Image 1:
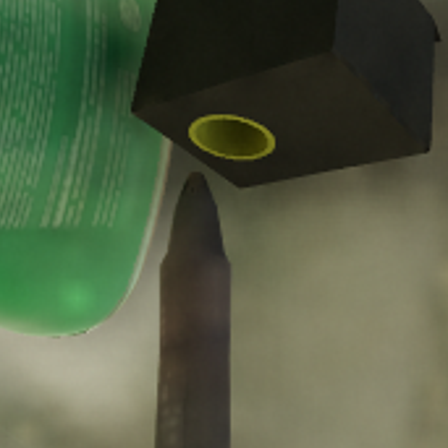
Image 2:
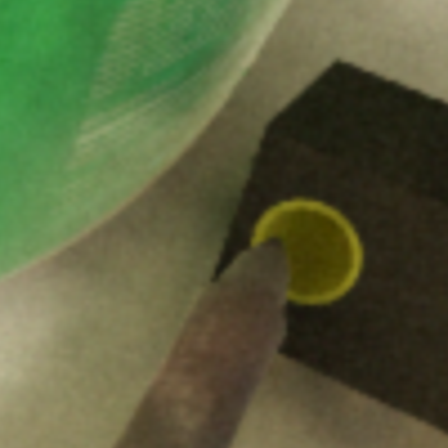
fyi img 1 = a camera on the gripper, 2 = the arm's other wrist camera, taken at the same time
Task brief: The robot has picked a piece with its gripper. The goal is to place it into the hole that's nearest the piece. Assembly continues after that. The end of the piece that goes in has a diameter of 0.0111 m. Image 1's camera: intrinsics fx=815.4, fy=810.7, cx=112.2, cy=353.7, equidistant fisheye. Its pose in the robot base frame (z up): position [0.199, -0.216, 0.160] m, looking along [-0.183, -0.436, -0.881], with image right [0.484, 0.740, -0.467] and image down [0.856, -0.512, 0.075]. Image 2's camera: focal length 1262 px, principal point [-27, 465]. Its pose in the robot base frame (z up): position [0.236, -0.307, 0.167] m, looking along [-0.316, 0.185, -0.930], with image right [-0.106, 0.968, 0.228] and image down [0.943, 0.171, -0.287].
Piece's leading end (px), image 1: [196, 175]

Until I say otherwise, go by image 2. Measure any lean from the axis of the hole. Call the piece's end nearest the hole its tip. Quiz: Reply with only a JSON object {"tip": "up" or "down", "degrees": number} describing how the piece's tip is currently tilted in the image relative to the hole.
{"tip": "up", "degrees": 7.2}

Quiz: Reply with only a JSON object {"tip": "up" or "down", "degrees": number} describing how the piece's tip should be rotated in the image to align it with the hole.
{"tip": "down", "degrees": 7.2}
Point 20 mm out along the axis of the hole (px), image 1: [212, 247]
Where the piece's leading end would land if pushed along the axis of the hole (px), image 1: [204, 129]
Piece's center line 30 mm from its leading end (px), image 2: [200, 393]
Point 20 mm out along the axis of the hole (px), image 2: [248, 320]
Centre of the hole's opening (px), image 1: [231, 138]

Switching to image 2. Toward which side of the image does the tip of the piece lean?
Left
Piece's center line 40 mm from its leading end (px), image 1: [193, 422]
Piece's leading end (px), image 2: [274, 245]
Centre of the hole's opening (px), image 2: [305, 252]
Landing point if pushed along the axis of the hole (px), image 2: [298, 218]

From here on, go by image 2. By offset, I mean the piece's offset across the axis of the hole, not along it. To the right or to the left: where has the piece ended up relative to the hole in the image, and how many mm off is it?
To the left, 2 mm

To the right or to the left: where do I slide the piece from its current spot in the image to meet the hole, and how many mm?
To the right, 2 mm

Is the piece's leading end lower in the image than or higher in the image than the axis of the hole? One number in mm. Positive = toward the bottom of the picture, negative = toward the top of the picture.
-4

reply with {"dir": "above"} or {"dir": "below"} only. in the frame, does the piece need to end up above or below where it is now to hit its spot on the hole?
{"dir": "below"}
